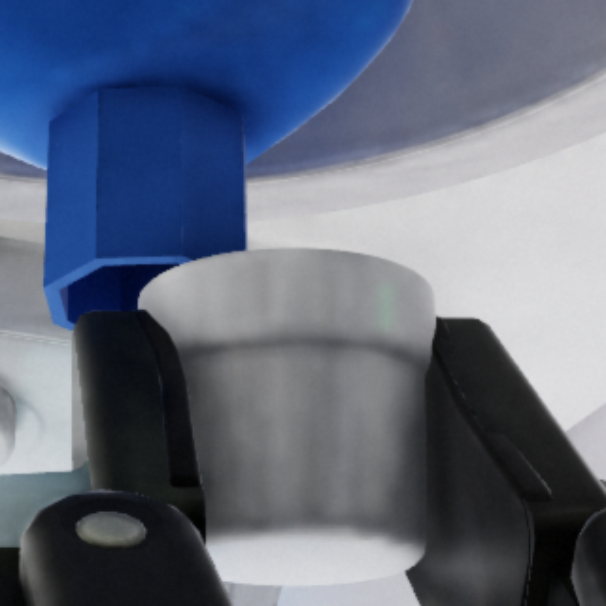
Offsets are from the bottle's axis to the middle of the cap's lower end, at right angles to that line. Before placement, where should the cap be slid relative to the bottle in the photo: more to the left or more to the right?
It should be slid more to the left.
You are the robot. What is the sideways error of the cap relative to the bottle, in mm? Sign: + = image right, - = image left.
+12.3 mm
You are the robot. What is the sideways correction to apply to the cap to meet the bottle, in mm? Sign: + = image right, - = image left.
-12.3 mm
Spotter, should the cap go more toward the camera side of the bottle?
No
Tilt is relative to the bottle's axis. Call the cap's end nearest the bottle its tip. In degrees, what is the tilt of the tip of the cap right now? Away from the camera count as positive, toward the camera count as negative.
-7°
